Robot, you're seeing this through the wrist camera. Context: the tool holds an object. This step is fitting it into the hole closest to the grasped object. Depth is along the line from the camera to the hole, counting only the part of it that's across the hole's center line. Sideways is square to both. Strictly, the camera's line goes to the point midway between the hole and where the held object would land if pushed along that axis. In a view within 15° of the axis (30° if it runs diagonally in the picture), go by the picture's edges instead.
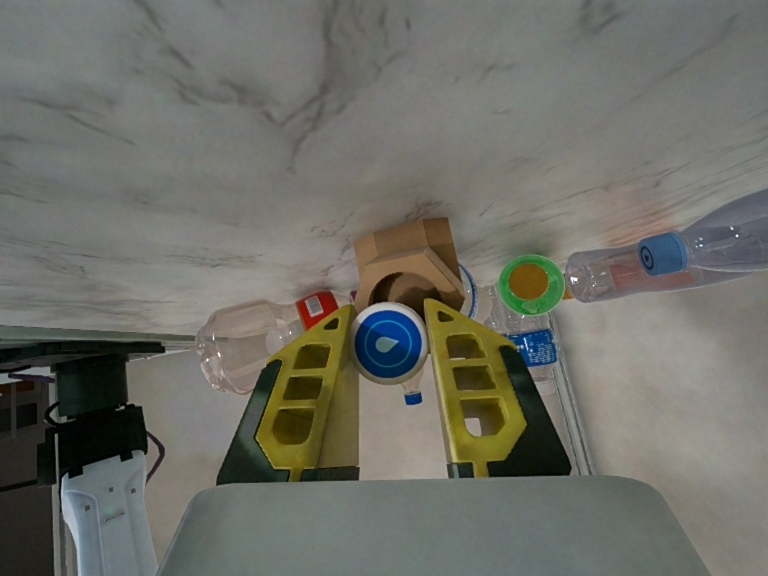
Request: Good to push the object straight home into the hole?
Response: No. Tilt the object's rear end 19 deg further from the camera, pivoting on its leading end. Move the object 11.5 mm nearer to the camera. Then guide it straight in.

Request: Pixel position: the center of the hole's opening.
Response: (404, 308)

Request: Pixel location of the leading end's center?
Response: (390, 340)

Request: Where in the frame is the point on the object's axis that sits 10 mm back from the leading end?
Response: (388, 342)

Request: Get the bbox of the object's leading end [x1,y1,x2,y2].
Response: [352, 302, 428, 378]

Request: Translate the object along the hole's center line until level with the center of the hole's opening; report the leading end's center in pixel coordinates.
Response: (394, 331)

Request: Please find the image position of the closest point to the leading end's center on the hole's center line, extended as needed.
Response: (401, 316)
